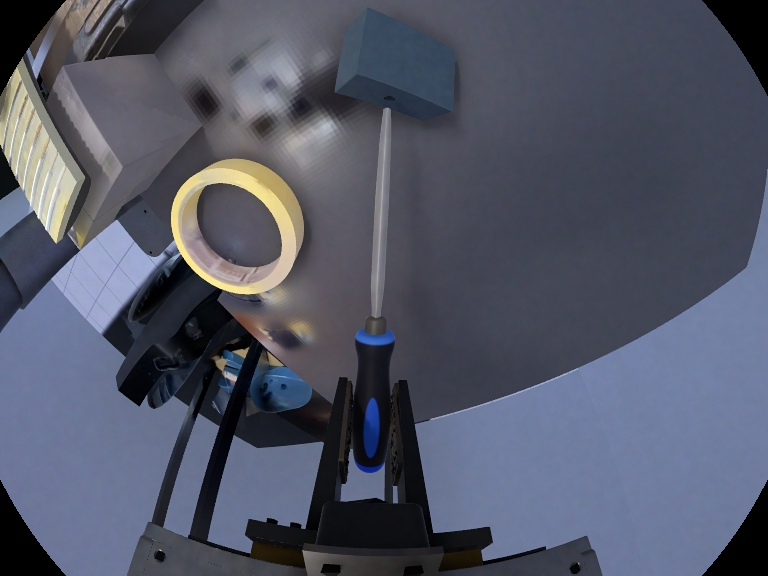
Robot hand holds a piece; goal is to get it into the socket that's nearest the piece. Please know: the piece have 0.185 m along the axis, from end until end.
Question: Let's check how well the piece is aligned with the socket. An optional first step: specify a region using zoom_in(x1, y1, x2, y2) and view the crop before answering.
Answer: zoom_in(310, 60, 440, 190)
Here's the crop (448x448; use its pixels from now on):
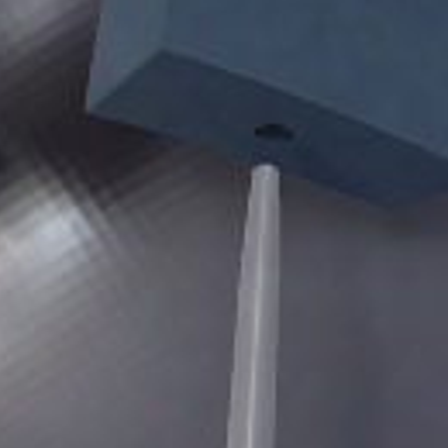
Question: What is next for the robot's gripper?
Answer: Tilt the piece's rear end 2° left, pivoting on its leading end. Move the piece 0.9 mm right and 6.2 mm away from the camera. Then slide it straight in.
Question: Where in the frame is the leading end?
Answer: (265, 169)
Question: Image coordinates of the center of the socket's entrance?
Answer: (276, 133)
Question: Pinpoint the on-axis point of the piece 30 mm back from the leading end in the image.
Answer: (252, 387)
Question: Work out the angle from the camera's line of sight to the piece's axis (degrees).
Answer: 66°
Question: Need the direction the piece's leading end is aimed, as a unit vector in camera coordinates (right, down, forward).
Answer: [0.05, -0.98, -0.19]
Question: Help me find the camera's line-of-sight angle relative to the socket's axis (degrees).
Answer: 64°
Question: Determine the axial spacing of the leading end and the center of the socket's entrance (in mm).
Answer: 8.6 mm
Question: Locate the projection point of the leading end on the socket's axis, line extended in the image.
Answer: (270, 187)
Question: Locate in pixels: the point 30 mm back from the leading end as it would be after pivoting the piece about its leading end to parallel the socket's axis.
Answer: (243, 386)
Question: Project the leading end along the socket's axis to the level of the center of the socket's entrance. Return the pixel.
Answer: (271, 113)
